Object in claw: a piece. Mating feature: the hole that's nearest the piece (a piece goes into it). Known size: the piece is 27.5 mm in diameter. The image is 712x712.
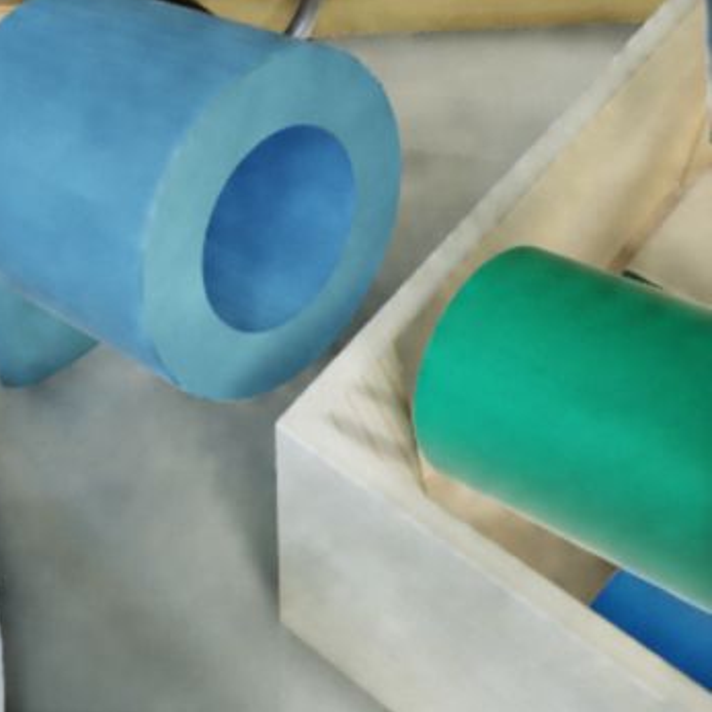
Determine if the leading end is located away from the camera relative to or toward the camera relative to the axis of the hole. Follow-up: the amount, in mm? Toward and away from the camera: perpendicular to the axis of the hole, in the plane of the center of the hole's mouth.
Toward, 5.3 mm
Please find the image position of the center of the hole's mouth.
(281,230)
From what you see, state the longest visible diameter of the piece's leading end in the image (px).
246 px
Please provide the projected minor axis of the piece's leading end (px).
124 px
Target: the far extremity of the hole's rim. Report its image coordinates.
(340,257)
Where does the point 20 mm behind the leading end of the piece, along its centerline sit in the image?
(657,432)
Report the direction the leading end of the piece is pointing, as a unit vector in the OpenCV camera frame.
[-0.61, -0.29, 0.73]
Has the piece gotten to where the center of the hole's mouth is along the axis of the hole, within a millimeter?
No
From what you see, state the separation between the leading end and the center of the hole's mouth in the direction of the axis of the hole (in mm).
38.0 mm
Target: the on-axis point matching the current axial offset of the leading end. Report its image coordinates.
(526,333)
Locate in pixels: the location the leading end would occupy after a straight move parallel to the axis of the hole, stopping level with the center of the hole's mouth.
(245,251)
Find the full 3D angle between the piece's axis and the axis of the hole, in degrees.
1°
